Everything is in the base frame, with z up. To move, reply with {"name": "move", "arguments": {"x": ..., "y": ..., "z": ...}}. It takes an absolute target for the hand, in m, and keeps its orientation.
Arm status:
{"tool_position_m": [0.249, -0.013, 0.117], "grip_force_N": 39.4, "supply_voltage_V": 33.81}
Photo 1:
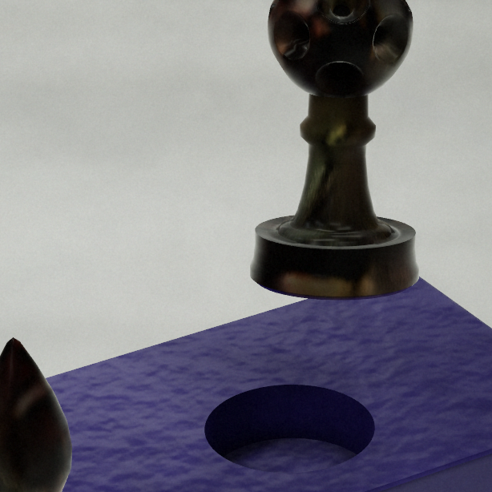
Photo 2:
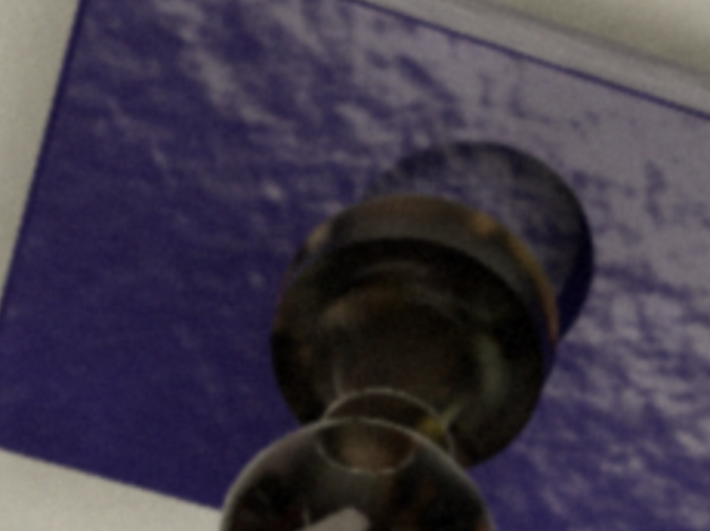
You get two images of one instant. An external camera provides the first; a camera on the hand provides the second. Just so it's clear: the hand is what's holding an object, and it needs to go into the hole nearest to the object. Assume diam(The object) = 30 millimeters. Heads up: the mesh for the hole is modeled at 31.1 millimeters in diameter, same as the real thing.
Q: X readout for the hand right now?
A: 0.249 m
